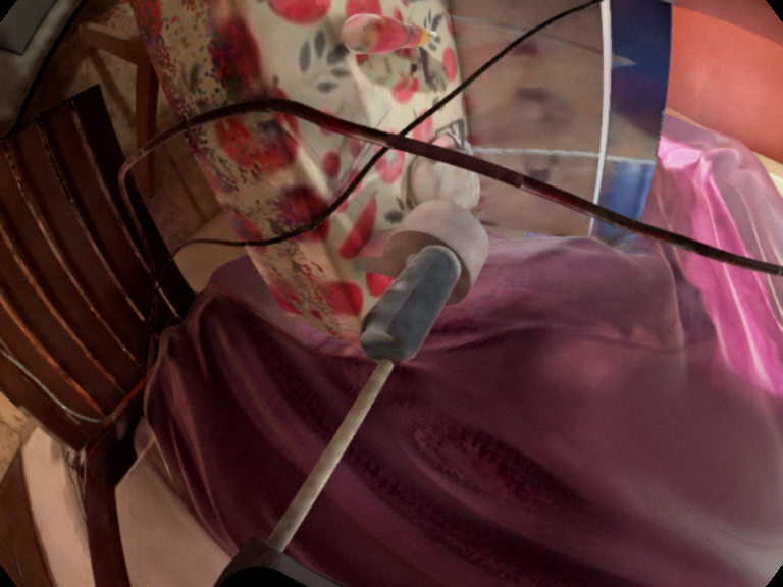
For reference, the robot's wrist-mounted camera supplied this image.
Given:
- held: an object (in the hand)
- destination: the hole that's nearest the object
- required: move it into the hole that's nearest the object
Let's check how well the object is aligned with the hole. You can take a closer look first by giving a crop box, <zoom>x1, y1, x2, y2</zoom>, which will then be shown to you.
<zoom>310, 160, 570, 420</zoom>
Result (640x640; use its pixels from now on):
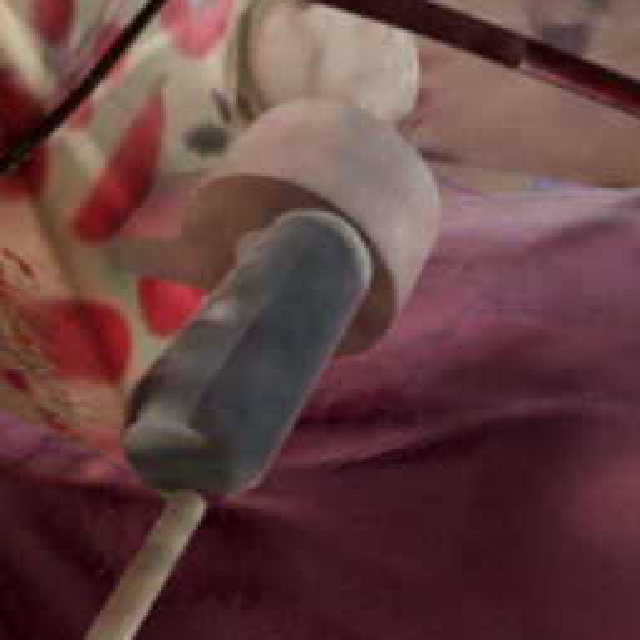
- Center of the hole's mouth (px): (282, 273)
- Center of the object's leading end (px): (323, 251)
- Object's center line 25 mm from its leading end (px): (279, 320)
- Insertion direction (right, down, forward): [0.49, -0.67, 0.55]
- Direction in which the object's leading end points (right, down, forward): [0.41, -0.54, 0.73]
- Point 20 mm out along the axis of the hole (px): (239, 336)
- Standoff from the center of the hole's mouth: 5.0 mm
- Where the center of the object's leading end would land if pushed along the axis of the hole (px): (333, 235)
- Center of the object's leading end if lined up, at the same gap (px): (272, 288)
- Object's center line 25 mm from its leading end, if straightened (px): (265, 339)
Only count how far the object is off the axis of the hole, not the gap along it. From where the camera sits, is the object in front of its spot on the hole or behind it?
in front
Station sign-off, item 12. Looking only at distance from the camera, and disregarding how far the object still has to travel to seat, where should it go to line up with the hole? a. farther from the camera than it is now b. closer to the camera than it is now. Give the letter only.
a
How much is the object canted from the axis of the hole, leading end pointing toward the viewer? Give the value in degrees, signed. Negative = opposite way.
-14
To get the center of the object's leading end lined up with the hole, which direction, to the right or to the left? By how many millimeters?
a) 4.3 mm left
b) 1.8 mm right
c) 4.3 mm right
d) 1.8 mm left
a
